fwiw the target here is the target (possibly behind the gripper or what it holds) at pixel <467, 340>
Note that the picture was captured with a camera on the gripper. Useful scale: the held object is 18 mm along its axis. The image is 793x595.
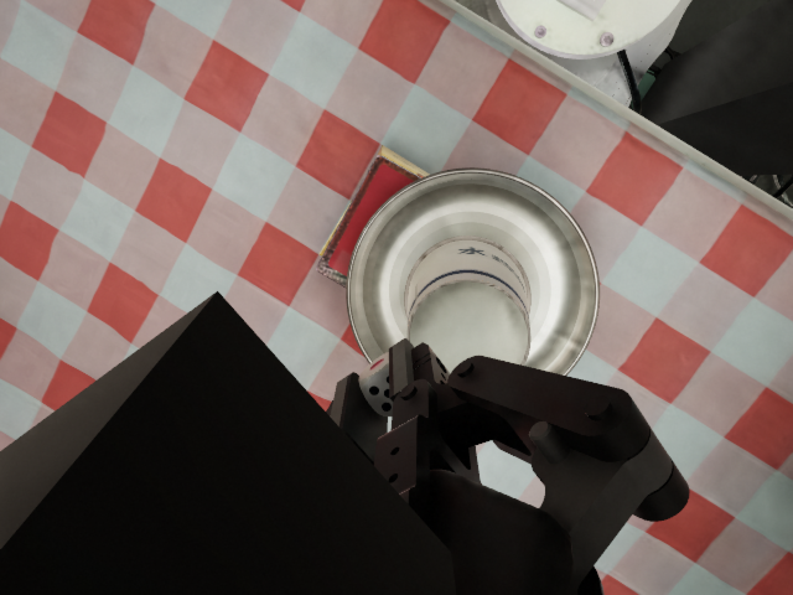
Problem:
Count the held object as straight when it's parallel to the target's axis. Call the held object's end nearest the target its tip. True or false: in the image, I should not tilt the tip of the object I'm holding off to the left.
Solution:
True
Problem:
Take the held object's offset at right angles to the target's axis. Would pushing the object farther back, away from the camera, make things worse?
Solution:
Yes
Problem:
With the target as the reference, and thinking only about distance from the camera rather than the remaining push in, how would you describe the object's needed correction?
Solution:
Closer to the camera
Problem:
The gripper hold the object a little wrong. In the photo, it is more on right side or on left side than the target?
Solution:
Left side
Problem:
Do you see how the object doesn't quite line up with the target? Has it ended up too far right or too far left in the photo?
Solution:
It's ended up too far left.
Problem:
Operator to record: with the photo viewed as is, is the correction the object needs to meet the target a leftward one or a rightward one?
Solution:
Rightward
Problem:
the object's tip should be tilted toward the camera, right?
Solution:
no
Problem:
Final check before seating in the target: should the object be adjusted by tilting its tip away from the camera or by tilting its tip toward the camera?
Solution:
It should be adjusted by tilting its tip 3.2° away from the camera.
